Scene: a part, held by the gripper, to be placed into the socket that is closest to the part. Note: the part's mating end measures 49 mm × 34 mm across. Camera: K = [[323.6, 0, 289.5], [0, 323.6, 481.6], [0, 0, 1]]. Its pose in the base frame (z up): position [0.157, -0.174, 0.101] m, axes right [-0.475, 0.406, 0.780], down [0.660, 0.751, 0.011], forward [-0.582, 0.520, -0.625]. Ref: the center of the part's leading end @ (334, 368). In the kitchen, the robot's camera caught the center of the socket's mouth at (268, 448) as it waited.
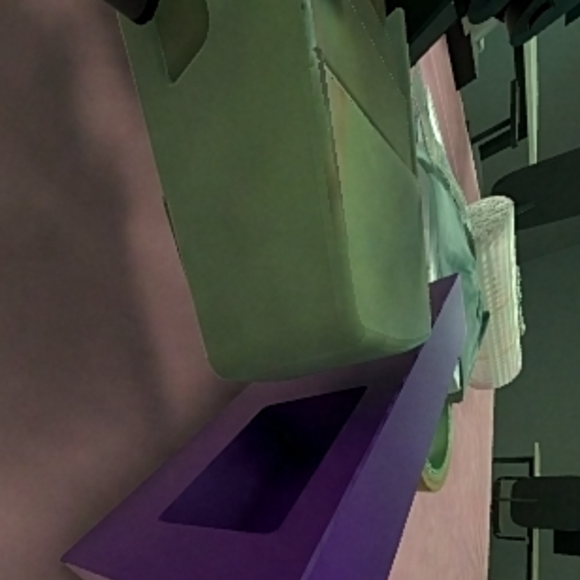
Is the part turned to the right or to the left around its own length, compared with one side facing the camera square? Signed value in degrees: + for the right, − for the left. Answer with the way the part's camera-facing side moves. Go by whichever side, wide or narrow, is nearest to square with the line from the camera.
-28
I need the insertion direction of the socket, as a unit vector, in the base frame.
[0.00, 1.00, 0.00]
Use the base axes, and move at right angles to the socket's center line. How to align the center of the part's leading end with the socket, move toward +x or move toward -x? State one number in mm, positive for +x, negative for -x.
19.0
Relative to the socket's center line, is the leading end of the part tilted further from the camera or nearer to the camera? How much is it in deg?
18 deg nearer
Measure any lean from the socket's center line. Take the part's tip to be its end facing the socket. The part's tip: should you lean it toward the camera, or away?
away
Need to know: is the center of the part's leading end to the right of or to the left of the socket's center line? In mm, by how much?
22.4 mm right
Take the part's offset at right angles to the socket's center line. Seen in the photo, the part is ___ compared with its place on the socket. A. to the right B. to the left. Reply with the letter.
A
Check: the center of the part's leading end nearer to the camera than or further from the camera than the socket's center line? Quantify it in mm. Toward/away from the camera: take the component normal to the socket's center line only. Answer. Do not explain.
6.3 mm further
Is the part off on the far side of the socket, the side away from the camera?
Yes
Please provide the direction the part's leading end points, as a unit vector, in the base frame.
[0.38, 0.93, 0.00]
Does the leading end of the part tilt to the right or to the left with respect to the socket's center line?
left
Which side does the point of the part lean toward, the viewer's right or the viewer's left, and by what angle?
The viewer's left, 14°
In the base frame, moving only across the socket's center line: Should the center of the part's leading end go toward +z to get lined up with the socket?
no
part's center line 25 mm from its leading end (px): (316, 250)
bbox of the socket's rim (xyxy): [154, 384, 370, 535]
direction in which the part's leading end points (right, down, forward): [0.20, 0.95, 0.26]
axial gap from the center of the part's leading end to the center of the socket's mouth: 8.7 mm
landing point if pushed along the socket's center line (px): (346, 400)
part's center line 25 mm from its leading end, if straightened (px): (292, 250)
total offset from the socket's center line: 23.3 mm
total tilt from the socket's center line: 22 deg
